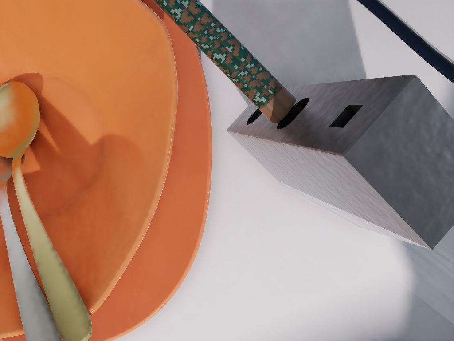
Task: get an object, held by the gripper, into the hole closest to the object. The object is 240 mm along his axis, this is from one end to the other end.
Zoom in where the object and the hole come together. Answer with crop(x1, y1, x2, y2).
crop(190, 30, 330, 170)
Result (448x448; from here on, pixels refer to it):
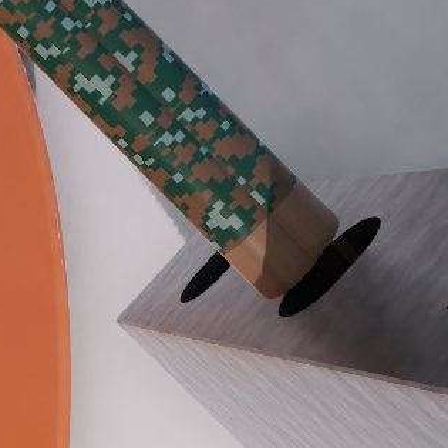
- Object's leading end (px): (305, 262)
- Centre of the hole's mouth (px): (328, 266)
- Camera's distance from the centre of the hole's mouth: 19.4 cm
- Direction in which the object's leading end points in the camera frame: [0.71, 0.66, 0.25]
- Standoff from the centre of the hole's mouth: 1.6 mm
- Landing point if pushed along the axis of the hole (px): (313, 270)
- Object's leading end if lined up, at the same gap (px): (320, 257)
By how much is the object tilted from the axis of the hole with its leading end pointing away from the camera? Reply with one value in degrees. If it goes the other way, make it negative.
-1
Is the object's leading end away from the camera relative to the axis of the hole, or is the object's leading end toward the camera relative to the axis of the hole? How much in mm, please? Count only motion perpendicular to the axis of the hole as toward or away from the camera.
Away, 3.6 mm
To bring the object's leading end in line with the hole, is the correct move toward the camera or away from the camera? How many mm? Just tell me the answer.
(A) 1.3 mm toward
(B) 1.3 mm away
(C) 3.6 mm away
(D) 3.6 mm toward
D
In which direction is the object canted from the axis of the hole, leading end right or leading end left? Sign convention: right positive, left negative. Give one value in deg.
1
